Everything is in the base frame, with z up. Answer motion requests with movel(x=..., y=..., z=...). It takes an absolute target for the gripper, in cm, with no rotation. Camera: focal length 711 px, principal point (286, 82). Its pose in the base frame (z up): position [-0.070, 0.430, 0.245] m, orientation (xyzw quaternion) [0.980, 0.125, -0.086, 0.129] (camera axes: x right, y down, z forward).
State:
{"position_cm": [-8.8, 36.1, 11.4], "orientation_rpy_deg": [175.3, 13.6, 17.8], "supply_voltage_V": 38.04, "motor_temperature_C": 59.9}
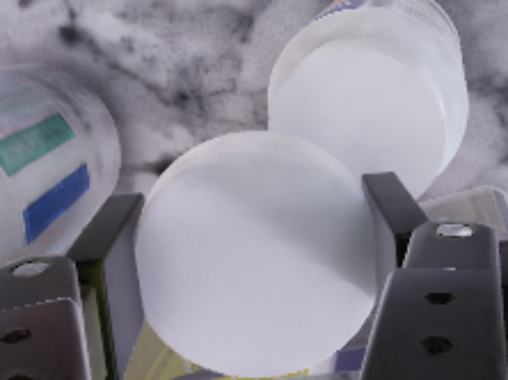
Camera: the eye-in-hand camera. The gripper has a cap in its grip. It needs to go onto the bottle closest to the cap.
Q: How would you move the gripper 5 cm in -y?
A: movel(x=-8.8, y=31.1, z=11.4)
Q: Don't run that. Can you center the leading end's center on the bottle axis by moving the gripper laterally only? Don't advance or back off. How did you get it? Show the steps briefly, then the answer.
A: Now at [-8.8, 36.1, 11.4]
Move by [1.2, 1.7, 0.0]
x: -8.8 + 1.2 = -7.6
y: 36.1 + 1.7 = 37.8
z: 11.4 + 0.0 = 11.4
Answer: movel(x=-7.6, y=37.8, z=11.4)
